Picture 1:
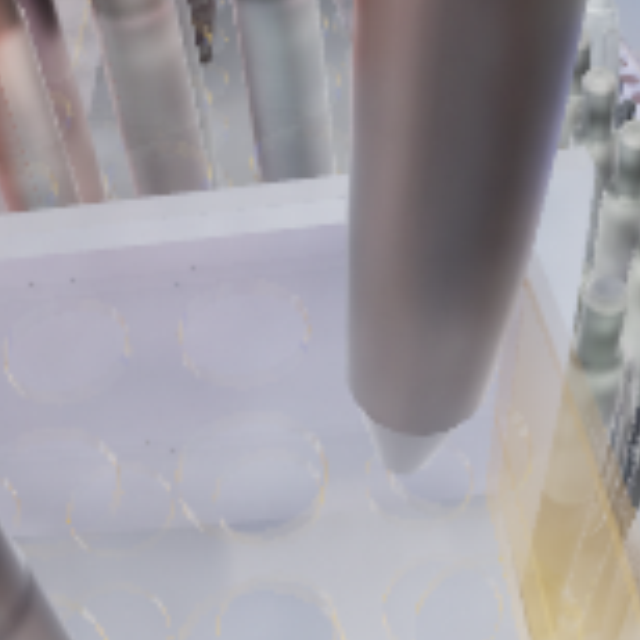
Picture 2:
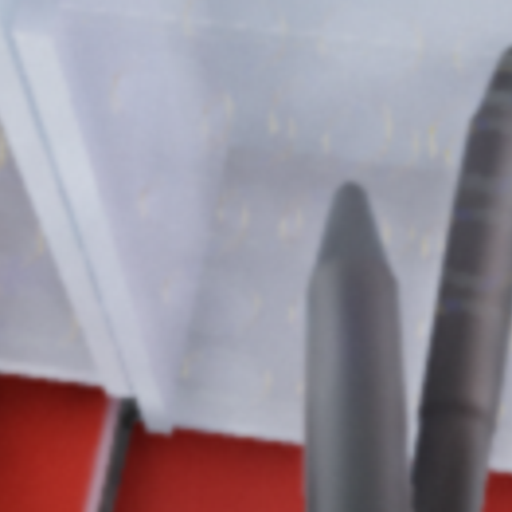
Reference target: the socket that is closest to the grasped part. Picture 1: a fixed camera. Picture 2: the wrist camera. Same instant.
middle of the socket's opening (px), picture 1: (459, 445)
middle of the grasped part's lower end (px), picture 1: (402, 459)
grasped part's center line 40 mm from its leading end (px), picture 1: (462, 68)
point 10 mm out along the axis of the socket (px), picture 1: (468, 364)
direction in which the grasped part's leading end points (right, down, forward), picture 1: [0.09, 0.68, 0.73]
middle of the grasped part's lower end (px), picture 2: (350, 189)
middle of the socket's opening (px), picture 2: (328, 131)
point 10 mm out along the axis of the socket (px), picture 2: (313, 210)
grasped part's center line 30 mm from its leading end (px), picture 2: (356, 430)
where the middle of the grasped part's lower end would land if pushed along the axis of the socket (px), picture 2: (353, 170)
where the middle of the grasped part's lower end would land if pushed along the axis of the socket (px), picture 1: (401, 477)

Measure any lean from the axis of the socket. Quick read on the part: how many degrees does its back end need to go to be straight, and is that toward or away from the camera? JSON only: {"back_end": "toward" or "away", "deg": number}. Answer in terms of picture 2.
{"back_end": "away", "deg": 3}

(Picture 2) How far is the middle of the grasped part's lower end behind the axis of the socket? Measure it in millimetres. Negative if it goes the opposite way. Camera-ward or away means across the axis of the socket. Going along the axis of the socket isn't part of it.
4.8

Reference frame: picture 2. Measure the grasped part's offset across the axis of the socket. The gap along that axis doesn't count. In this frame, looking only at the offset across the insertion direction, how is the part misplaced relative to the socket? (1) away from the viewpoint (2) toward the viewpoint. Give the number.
1

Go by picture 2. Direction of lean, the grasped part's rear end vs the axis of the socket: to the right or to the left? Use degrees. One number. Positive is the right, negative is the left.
10

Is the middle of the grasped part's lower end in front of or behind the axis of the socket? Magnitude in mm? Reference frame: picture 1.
in front, 3.8 mm
